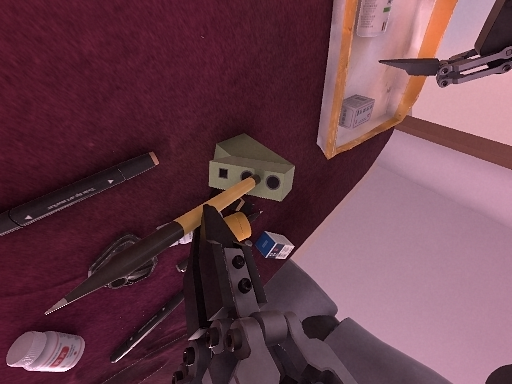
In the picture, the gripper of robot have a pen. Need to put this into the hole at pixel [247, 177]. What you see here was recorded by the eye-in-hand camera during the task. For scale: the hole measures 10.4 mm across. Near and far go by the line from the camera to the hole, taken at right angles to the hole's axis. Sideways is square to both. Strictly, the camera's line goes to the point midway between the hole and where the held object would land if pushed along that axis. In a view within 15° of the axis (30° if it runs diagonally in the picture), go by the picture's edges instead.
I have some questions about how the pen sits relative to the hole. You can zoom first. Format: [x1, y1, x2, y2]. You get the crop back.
[220, 130, 320, 230]
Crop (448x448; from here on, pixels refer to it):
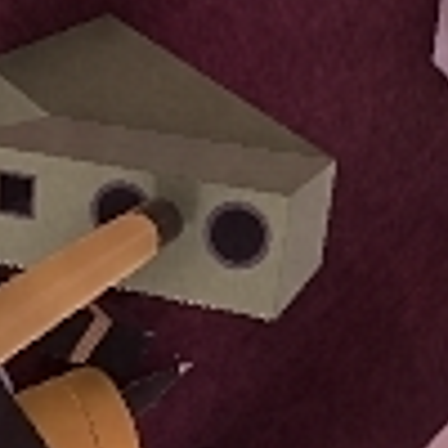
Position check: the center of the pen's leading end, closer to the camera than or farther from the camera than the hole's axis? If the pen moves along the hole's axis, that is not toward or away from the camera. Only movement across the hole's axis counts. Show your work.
Leading end at (162, 220), hole at (121, 214)
Gap along the axis ≈ 0.6 mm
Pushed straight in, it lands at (163, 219)
Its miss has a component of 34.4 px closer to the camera
Scale that way ≈ 4.8 px/mm
Offset = 34.4 / 4.8 = 7.2 mm
Answer: Closer
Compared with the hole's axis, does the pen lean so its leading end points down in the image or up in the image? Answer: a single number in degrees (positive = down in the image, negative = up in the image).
-1
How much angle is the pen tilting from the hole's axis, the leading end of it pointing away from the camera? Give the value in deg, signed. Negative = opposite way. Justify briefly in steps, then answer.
Leading end at (162, 220)
50 mm back along its center line: (22, 309)
If it were straight, that would be at (42, 289)
The difference has a component of 27.9 px farther from the camera
At about 5.94 px/mm, that's 27.9 / 5.94 = 4.7 mm
Its rear end leans asin(4.7 / 50) = 5° that way, so its leading end points closer to the camera
Answer: -5
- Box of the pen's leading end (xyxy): [140, 196, 184, 242]
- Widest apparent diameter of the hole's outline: 55 px
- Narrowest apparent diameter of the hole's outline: 49 px
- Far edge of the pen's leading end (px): (143, 229)
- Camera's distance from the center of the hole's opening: 19.2 cm
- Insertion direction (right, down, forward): [0.34, -0.25, 0.90]
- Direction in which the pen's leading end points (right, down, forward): [0.41, -0.31, 0.86]
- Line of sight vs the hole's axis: 25 degrees
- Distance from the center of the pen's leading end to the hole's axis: 8.5 mm
